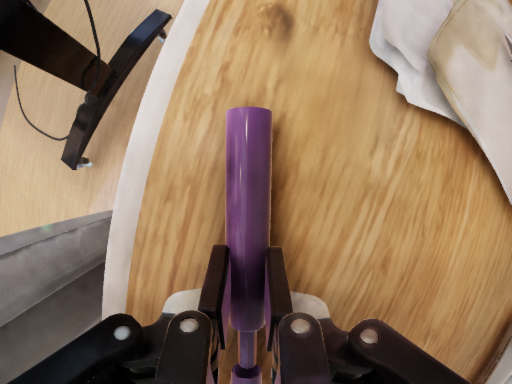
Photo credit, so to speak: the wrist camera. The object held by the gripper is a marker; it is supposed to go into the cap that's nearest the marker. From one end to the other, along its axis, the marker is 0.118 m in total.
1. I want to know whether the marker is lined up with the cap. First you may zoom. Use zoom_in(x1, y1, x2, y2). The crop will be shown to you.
zoom_in(200, 284, 300, 384)
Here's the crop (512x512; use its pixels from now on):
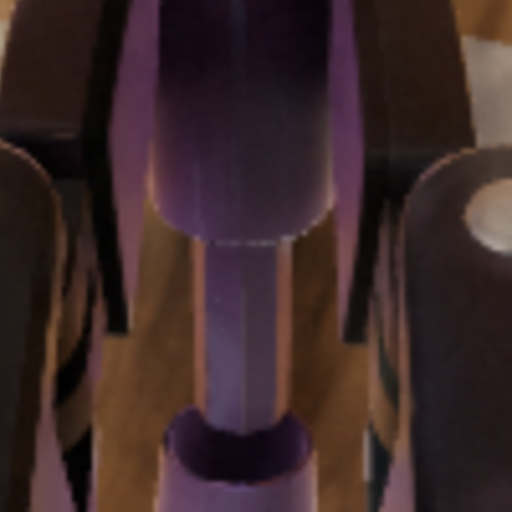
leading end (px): [242, 404]
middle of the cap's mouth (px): [238, 439]
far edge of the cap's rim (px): [239, 397]
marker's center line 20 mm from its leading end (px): [242, 252]
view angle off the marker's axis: 47°
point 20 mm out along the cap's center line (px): [241, 289]
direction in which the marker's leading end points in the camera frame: [-0.01, 1.00, 0.08]
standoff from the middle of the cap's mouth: 3 mm
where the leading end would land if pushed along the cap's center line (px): [241, 426]
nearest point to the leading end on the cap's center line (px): [238, 417]
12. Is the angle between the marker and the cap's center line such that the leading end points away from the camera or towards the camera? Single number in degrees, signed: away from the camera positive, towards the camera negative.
1
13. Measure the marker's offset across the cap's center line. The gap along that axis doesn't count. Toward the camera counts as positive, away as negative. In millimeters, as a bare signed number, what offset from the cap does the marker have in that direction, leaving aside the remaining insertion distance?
-2
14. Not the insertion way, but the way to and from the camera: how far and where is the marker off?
2 mm too far from the camera
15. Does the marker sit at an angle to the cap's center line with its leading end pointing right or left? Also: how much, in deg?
1° right
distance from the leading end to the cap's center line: 2 mm
